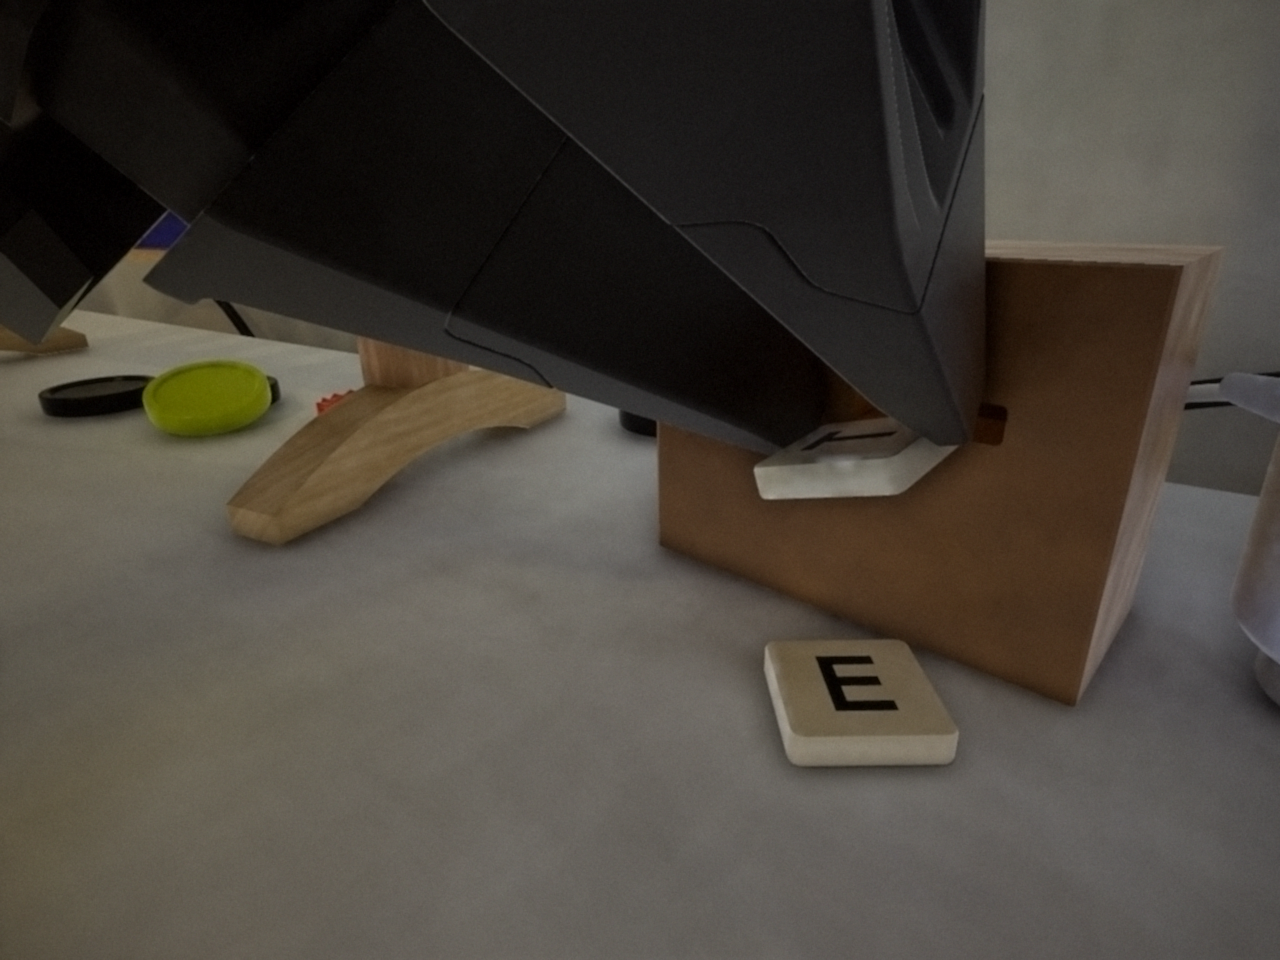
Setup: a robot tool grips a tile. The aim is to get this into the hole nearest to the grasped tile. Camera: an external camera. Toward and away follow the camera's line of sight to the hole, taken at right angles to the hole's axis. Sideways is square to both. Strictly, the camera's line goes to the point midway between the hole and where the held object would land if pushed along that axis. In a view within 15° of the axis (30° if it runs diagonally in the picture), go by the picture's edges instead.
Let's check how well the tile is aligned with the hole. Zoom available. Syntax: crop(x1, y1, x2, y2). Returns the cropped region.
crop(740, 250, 1060, 570)
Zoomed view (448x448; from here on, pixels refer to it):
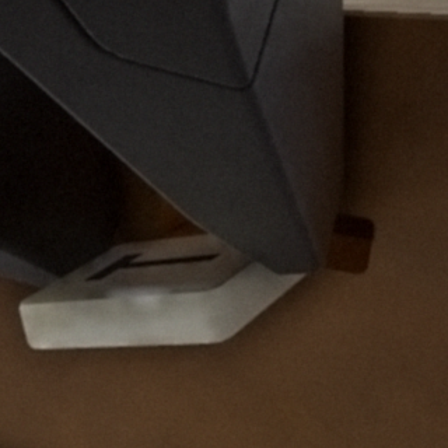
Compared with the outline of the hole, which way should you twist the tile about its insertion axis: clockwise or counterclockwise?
Twist it clockwise.
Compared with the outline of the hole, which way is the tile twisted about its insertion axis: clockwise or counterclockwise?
It's twisted counterclockwise.
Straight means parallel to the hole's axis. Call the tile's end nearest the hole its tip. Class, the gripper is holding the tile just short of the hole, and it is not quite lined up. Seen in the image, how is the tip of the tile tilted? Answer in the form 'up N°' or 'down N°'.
up 3°
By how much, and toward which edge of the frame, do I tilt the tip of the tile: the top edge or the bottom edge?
3° toward the bottom edge
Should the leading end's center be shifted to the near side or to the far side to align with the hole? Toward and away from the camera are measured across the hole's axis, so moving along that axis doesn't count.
Near side
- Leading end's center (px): (210, 255)
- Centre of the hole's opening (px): (259, 227)
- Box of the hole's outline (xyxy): [158, 183, 376, 276]
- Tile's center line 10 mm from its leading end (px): (162, 288)
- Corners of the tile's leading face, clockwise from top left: (116, 243), (307, 221), (316, 269), (126, 285)
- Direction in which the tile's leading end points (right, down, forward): [0.66, -0.34, 0.67]
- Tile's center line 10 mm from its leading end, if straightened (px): (160, 281)
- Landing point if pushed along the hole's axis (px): (215, 252)
